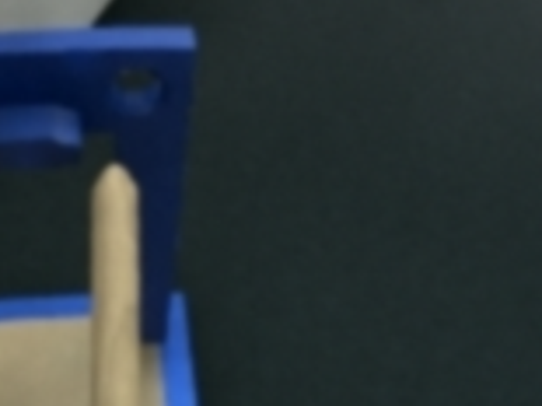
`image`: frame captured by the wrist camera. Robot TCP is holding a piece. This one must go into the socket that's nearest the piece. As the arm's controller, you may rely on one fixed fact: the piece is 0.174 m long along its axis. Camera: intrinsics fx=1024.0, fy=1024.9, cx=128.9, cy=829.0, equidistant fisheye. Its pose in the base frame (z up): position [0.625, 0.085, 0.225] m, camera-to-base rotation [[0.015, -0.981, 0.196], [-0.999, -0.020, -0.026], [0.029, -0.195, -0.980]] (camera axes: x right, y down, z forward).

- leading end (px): [115, 169]
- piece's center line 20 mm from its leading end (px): [114, 256]
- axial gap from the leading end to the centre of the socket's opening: 21.9 mm
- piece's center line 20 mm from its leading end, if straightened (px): [121, 244]
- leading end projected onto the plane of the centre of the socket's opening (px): [108, 99]
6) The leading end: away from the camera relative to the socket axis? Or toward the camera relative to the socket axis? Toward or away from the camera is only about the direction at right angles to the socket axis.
away
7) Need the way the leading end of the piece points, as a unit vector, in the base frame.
[0.98, 0.02, 0.19]
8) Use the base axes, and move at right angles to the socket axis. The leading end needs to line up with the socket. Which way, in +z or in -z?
+z
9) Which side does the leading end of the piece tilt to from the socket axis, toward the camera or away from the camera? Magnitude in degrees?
10.3 degrees toward
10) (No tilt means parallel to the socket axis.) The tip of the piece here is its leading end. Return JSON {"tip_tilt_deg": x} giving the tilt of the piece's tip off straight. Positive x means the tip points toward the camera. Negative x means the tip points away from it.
{"tip_tilt_deg": 10.3}
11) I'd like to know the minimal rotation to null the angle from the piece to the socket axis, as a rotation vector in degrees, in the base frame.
[-1, 11, 3]
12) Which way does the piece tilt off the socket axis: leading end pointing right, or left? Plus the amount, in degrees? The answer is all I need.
4.2 degrees right
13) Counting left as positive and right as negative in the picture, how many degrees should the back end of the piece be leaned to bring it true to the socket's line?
-4.2°
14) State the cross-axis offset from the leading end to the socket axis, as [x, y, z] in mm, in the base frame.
[0.4, -5.4, 2.1]
